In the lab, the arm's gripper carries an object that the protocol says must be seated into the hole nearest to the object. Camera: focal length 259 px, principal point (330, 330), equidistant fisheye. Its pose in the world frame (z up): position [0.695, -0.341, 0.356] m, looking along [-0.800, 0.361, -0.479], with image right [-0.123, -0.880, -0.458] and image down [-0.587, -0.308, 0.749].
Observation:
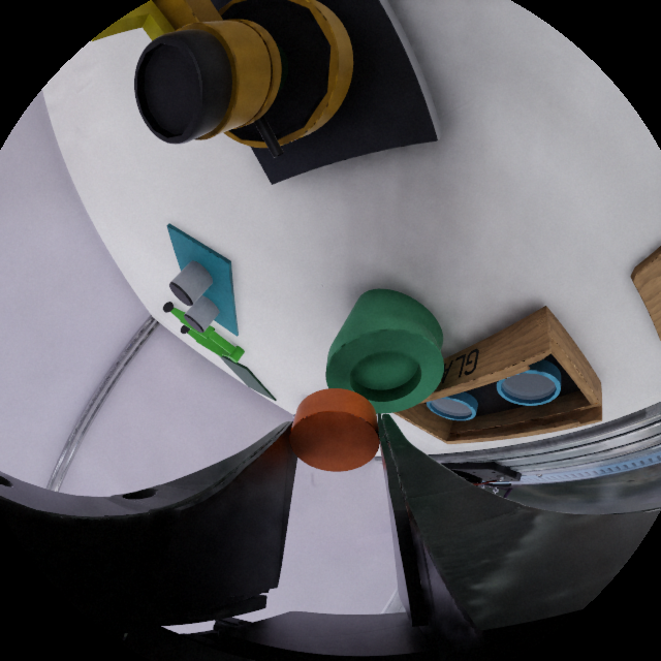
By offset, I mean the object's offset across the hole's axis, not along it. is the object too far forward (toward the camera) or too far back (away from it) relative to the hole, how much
too far forward, 2.7 mm

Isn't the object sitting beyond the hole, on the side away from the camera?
No

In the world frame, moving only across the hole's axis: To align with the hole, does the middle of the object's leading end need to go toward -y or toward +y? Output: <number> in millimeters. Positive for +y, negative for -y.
-22.2

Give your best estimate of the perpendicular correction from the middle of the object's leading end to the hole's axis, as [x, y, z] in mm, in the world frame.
[-2.6, -22.2, -9.7]

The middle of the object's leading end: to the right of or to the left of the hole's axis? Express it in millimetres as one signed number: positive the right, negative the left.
-24.2

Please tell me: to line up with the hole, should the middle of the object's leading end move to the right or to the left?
Right

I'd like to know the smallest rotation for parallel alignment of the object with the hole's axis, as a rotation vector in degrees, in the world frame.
[-1, -13, -6]

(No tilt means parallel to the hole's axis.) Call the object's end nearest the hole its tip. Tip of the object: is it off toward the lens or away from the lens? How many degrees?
Away from the lens, 14°
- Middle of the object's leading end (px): (336, 421)
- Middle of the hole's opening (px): (385, 378)
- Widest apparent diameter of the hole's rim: 72 px
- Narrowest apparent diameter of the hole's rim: 50 px
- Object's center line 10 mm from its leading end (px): (334, 436)
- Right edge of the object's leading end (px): (377, 419)
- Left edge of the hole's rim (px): (349, 380)
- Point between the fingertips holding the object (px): (332, 412)
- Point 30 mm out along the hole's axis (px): (391, 427)
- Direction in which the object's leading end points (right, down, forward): [0.07, -0.37, 0.93]
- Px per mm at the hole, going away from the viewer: 1.3
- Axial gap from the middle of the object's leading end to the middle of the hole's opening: 27.3 mm
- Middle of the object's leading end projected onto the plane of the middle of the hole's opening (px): (338, 377)
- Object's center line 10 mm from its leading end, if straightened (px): (334, 440)
